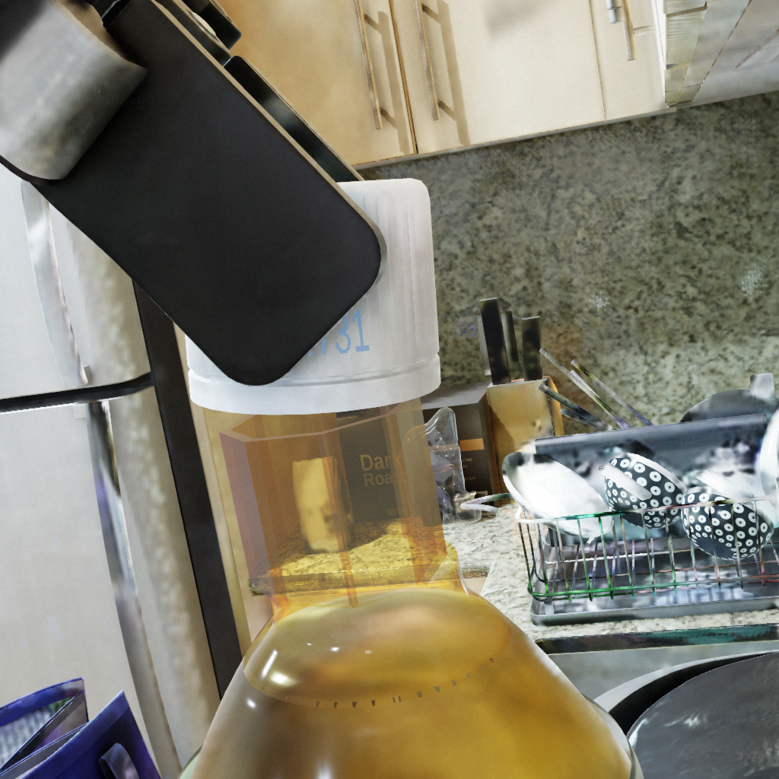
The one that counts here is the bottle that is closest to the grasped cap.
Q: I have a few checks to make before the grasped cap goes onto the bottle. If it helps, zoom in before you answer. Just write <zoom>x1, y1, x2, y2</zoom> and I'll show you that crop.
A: <zoom>150, 250, 550, 650</zoom>
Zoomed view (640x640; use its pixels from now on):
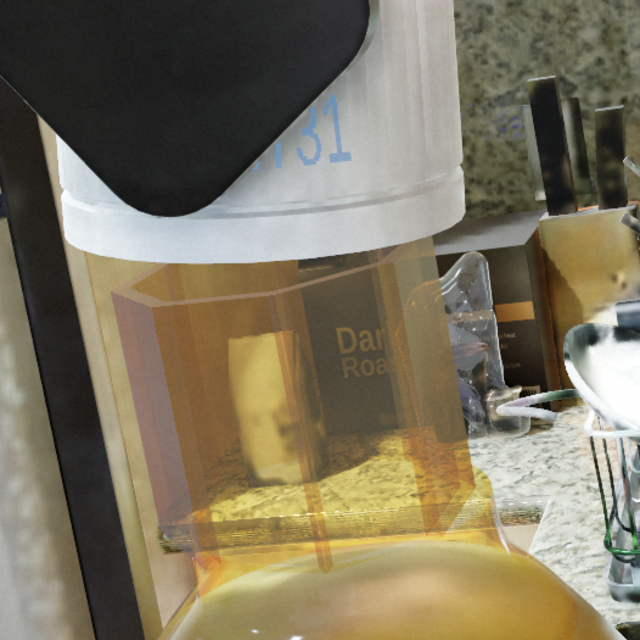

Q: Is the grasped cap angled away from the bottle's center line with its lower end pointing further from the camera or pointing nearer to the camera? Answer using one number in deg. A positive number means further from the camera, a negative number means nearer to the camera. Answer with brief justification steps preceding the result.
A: If it were straight, the grasped cap would be seen about 81° from end-on
It's seen about 79° from end-on
Its top leans 81 - 79 = 2° nearer to the camera, so its lower end points further from the camera
So: 2

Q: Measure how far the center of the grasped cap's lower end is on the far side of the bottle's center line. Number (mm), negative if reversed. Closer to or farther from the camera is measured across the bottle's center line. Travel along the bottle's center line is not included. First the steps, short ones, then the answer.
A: Lower end at (265, 221), bottle at (271, 259)
Gap along the axis ≈ 4.7 mm
Pushed straight on, it lands at (276, 279)
Its miss has a component of 20.7 px nearer to the camera
Scale that way ≈ 2.31 px/mm
Offset = 20.7 / 2.31 = 9.0 mm
So: -9.0

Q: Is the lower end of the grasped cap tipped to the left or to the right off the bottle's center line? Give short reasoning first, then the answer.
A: Lower end at (265, 221)
10 mm back along its center line: (256, 92)
If it were straight, that would be at (241, 94)
The difference has a component of 14.3 px to the right
At about 13.12 px/mm, that's 14.3 / 13.12 = 1.1 mm
Its top leans asin(1.1 / 10) = 6° that way, so its lower end points to the left
So: left

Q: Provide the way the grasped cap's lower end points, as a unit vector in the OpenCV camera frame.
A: [0.06, 0.98, 0.19]

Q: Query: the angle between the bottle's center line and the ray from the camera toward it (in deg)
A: 80 degrees

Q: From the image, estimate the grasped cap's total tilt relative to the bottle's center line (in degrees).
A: 6 degrees
